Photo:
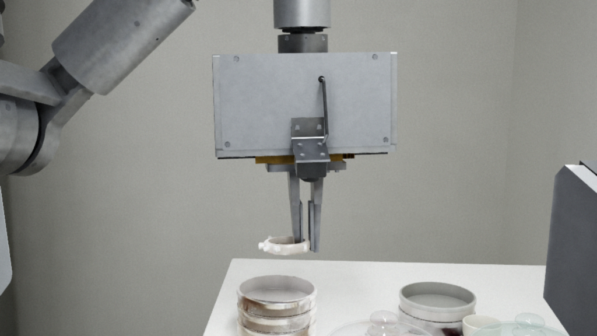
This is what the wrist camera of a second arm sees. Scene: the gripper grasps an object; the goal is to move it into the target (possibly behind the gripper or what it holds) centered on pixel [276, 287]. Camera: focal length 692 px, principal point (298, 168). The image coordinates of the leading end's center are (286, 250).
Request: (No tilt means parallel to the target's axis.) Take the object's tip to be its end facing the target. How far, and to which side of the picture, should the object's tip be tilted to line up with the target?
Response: 2° to the left

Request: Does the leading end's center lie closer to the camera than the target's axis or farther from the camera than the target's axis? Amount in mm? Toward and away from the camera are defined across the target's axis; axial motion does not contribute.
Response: Unclear from this view: somewhere between 9.0 mm farther and 19.0 mm farther. A closer look or another angle would help.

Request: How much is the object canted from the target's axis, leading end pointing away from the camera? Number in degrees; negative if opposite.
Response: -4

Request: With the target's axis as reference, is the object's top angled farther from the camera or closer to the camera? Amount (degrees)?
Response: farther, 4°
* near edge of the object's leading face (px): (287, 255)
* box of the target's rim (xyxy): [239, 275, 314, 301]
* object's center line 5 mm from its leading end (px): (286, 244)
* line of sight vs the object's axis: 78°
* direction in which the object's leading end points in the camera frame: [0.02, 0.99, 0.10]
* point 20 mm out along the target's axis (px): (277, 265)
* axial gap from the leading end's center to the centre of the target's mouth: 28.8 mm
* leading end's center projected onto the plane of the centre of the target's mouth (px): (286, 282)
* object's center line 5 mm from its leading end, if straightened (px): (287, 244)
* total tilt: 5°
